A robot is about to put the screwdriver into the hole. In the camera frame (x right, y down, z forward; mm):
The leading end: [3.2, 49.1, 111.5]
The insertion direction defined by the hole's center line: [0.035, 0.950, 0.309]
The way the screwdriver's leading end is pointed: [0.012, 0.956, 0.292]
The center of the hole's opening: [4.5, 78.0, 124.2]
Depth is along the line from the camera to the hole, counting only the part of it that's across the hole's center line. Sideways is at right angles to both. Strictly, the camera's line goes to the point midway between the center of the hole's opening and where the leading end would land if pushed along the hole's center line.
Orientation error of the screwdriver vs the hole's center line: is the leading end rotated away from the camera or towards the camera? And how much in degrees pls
towards, 1°

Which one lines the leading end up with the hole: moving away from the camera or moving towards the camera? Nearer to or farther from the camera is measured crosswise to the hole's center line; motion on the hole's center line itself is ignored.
away

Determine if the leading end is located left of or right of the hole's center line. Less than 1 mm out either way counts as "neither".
neither

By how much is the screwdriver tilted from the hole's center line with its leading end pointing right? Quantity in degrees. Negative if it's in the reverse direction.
-1
